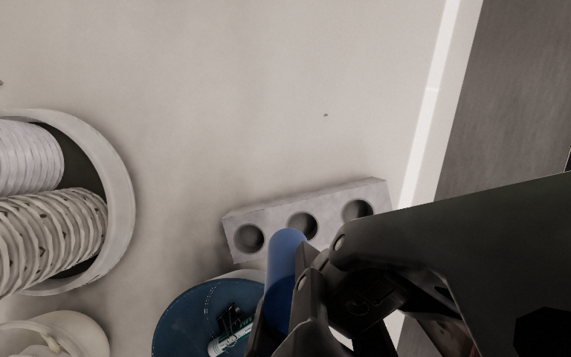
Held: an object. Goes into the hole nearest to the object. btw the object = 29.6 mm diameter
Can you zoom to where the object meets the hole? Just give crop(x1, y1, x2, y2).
crop(220, 180, 370, 330)
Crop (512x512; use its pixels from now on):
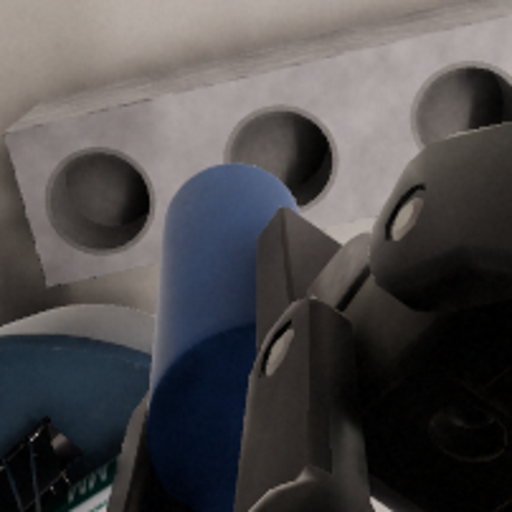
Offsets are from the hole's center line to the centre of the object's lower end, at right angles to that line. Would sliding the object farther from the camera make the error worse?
No
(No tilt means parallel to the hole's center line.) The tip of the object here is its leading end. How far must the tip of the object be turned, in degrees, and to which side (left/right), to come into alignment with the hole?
5.8 degrees, right
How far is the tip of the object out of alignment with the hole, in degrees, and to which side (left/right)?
5.8 degrees, left
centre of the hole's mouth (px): (280, 161)
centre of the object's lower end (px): (232, 228)
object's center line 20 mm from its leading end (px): (239, 275)
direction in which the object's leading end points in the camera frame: [-0.05, -0.10, 0.99]
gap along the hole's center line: 66 mm
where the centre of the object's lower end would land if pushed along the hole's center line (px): (241, 136)
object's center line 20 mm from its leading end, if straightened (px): (228, 275)
